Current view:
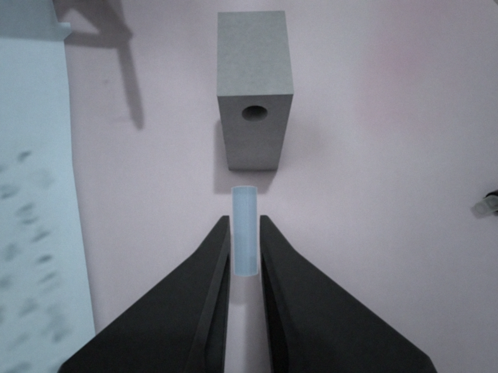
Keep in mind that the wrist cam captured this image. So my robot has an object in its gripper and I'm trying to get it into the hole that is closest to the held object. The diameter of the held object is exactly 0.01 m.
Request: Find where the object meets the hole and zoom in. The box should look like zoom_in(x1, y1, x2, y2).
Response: zoom_in(80, 30, 330, 280)
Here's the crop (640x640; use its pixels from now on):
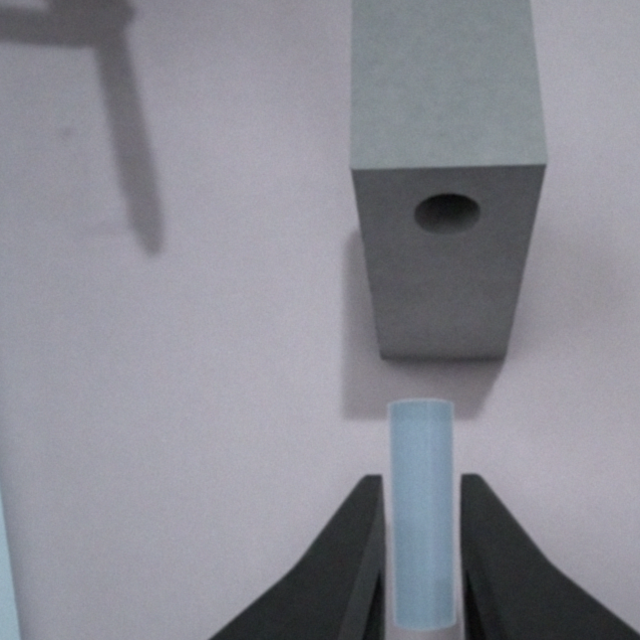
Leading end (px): (420, 400)
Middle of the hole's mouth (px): (447, 214)
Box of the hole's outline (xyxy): [413, 193, 481, 234]
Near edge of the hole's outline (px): (447, 192)
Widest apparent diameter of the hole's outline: 68 px
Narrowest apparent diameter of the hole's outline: 41 px
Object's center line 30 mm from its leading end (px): (424, 599)
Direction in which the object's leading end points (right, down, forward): [-0.02, -1.00, 0.09]
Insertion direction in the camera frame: [-0.03, -0.93, 0.37]
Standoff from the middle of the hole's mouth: 28 mm
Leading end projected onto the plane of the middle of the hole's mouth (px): (416, 247)
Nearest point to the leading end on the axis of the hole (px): (455, 375)

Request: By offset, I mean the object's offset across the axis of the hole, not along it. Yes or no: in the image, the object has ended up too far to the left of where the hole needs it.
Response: Yes

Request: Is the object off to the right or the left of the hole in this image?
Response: The left

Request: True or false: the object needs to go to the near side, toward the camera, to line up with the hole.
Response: True

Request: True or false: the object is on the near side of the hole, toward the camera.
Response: False

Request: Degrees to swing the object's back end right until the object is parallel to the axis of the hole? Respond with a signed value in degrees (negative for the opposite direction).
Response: 1

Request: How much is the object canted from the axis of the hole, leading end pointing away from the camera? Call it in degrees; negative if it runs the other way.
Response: -17

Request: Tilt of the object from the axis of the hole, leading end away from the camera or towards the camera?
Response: Towards
